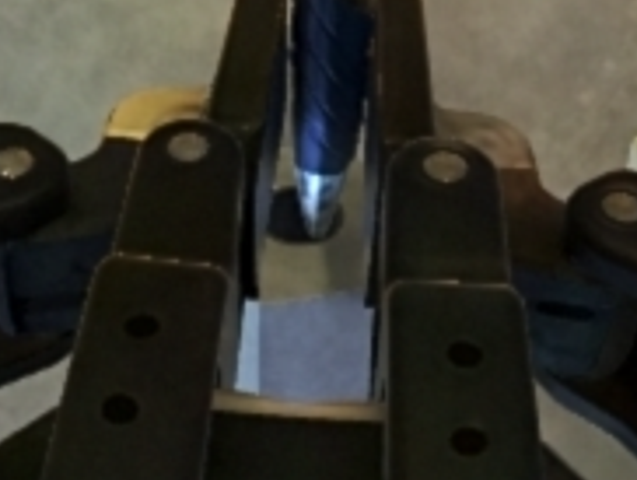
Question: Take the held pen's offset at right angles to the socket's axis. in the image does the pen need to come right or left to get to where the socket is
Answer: left
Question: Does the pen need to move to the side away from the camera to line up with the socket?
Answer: Yes
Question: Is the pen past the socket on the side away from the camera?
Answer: No
